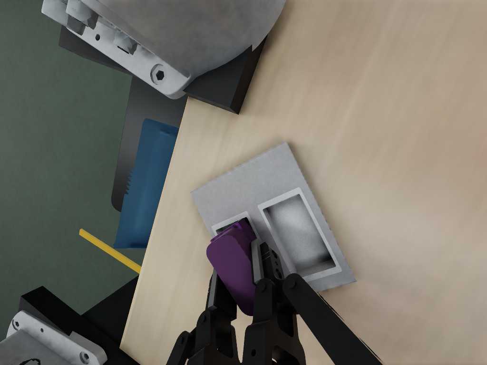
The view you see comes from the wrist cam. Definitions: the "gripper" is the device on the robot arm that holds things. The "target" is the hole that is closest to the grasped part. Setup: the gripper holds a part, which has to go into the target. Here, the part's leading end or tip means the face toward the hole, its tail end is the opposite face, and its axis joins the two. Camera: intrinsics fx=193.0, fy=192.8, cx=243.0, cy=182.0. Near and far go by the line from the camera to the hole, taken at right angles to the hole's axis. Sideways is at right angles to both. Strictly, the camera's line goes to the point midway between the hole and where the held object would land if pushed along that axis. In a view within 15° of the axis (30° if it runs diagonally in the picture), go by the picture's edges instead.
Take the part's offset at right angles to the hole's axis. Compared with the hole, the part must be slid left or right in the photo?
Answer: Left

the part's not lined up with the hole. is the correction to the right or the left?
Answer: to the left

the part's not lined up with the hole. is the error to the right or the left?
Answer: to the right

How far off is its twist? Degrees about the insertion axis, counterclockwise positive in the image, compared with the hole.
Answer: +9.5

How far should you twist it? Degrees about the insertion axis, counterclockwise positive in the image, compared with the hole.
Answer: -9.5

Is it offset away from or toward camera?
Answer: Toward

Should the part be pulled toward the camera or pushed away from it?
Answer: pushed

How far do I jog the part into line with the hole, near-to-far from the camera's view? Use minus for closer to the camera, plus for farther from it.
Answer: +3.1 mm
